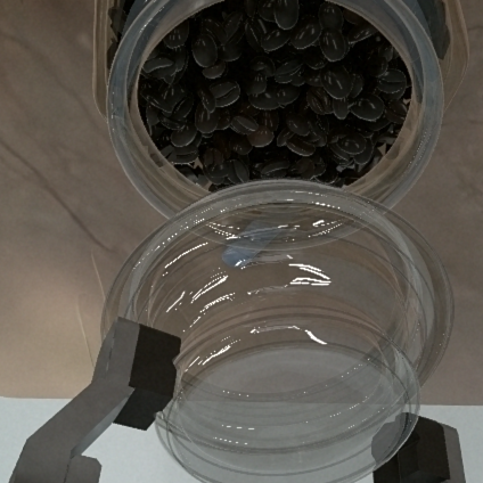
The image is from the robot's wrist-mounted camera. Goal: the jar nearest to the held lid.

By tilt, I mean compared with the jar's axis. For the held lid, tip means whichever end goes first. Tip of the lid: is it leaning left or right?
Left.
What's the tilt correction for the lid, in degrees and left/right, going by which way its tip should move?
6° right
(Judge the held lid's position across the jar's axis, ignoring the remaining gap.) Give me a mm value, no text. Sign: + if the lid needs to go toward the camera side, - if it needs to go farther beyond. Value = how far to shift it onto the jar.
23.8
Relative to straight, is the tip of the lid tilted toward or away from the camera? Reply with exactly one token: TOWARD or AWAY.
AWAY
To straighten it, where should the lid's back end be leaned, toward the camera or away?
It should be leaned away from the camera.
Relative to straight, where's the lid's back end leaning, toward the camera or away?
It's leaning toward the camera.
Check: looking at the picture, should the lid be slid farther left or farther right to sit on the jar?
Farther left
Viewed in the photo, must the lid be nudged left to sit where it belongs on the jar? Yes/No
Yes
